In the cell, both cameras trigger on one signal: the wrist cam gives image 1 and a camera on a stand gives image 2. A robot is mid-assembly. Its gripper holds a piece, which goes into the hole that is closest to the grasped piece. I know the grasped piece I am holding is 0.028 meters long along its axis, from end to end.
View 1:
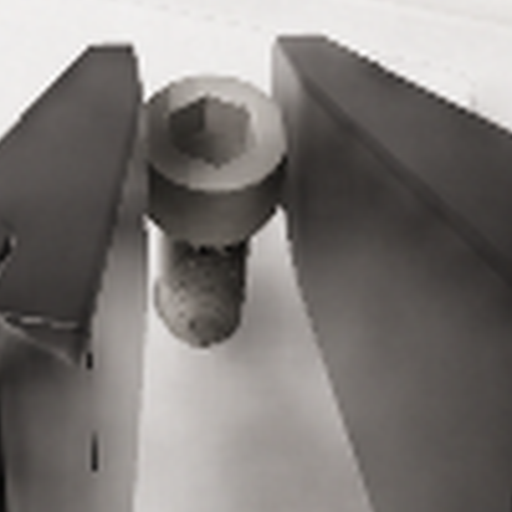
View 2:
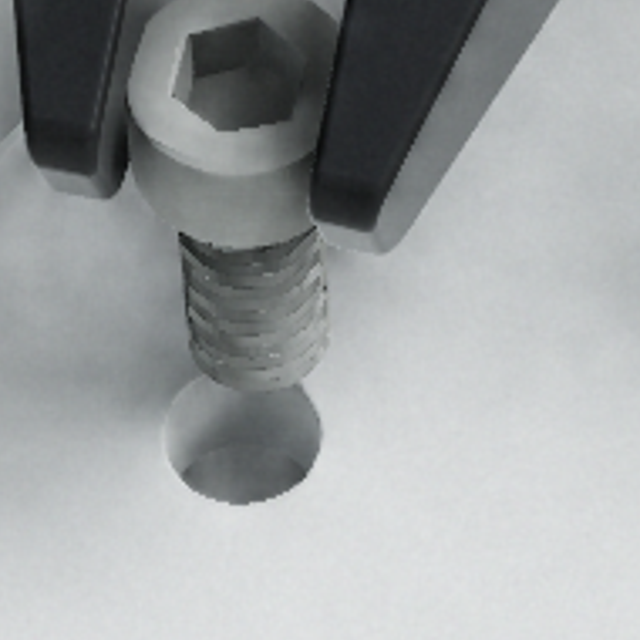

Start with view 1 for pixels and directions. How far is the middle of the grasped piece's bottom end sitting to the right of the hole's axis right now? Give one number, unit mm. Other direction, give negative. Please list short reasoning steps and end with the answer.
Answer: Lower end at [200, 310], hole at [195, 295]
Gap along the axis ≈ 4.1 mm
Pushed straight in, it lands at [199, 331]
Its miss has a component of 4.6 px right
Scale that way ≈ 9.79 px/mm
Offset = 4.6 / 9.79 = 0.5 mm
Final answer: 0.5
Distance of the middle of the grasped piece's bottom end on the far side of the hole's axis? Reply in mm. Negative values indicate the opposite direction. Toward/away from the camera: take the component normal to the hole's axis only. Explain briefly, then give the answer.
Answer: View 1: lower end at [200, 310], hole at [195, 295]
View 2: lower end at [259, 336], hole at [242, 434]
Let g be the gap along the axis, d the offset away from view 1's camera, and s the offset to the right in view 1
s ≈ 0.5 mm
In view 1 it looks -1.4 mm out along the axis: 0.52 g + 0.85 d = -1.4
In view 2 it looks 5.5 mm out along the axis: 0.5 g - 0.8 d + 0.34 s = 5.5
Solving: g = 4.1 mm, d = -4.1 mm
Final answer: -4.1
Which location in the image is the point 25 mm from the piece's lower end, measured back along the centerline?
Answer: [210, 152]
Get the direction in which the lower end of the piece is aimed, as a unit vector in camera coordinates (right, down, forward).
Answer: [0.04, 0.69, 0.72]
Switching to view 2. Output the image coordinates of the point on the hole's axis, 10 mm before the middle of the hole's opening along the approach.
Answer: [239, 345]
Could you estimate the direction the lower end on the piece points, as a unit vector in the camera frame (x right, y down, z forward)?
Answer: [0.07, 0.57, 0.82]
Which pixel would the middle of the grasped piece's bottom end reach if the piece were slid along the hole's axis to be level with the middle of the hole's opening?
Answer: [261, 372]
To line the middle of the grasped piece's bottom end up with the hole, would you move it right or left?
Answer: Left
